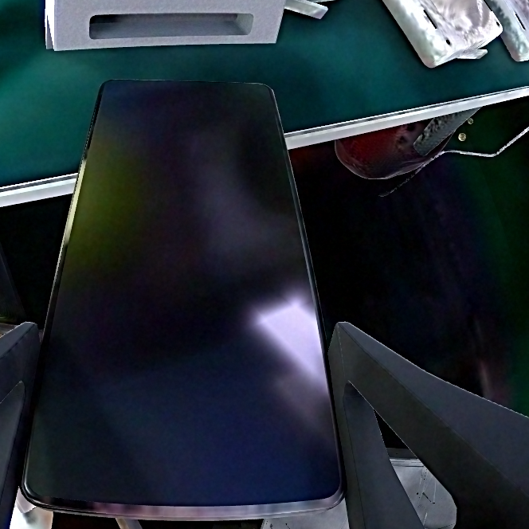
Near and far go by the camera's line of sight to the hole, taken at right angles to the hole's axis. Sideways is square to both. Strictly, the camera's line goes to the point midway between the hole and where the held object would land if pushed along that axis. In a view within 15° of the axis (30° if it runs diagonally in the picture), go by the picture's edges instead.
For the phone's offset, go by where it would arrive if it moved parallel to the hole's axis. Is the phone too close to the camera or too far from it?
Too far

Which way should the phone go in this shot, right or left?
It should go right.

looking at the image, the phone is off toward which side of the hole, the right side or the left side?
the left side

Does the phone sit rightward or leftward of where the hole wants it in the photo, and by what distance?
Leftward, 10 mm

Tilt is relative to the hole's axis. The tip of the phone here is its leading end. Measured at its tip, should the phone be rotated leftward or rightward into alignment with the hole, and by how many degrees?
Leftward, 16°

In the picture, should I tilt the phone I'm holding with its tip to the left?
Yes

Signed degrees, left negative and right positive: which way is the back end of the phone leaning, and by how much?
-16°

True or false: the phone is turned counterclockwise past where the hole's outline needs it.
True

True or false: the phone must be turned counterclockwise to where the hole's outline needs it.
False

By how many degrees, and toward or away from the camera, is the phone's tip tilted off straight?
9 degrees, away from the camera.

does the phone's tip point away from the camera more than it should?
yes
